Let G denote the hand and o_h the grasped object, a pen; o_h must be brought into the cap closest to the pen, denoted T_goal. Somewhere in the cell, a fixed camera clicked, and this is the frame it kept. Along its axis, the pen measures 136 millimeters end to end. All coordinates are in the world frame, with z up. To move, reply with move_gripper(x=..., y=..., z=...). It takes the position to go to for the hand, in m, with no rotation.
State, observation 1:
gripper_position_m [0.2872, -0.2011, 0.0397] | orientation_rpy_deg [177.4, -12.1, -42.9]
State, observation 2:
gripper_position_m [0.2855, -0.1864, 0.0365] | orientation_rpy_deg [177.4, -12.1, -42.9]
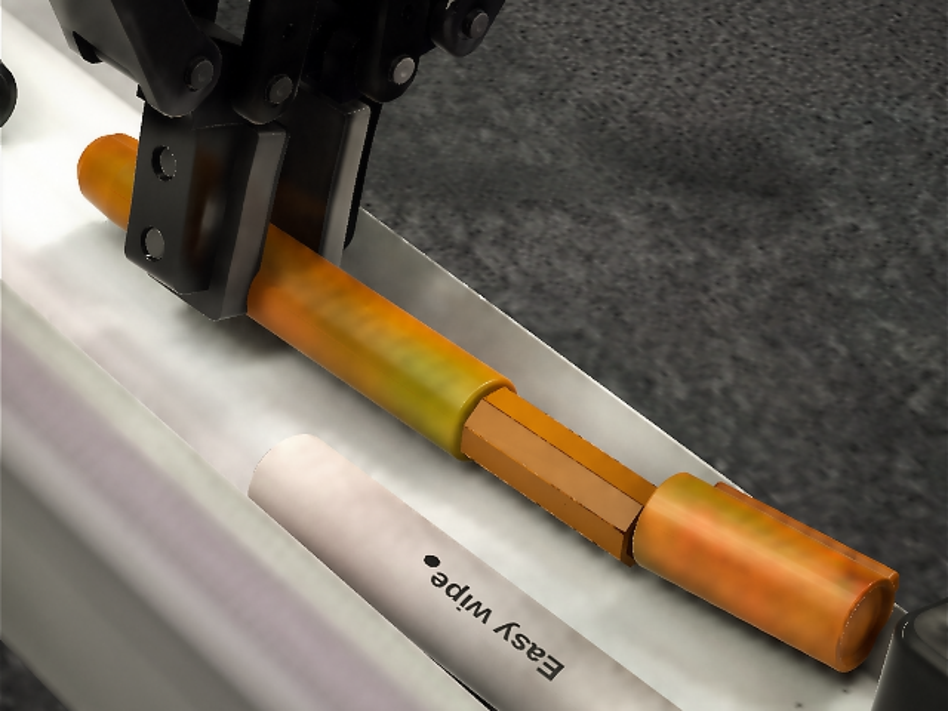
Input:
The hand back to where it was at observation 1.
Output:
move_gripper(x=0.2872, y=-0.2011, z=0.0397)

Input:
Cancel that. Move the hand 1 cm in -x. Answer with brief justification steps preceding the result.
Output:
Now at [0.2855, -0.1864, 0.0365]
Move by [-0.0100, 0.0000, 0.0000]
x: 0.2855 - 0.0100 = 0.2755
y: -0.1864 + 0.0000 = -0.1864
z: 0.0365 + 0.0000 = 0.0365
Answer: move_gripper(x=0.2755, y=-0.1864, z=0.0365)
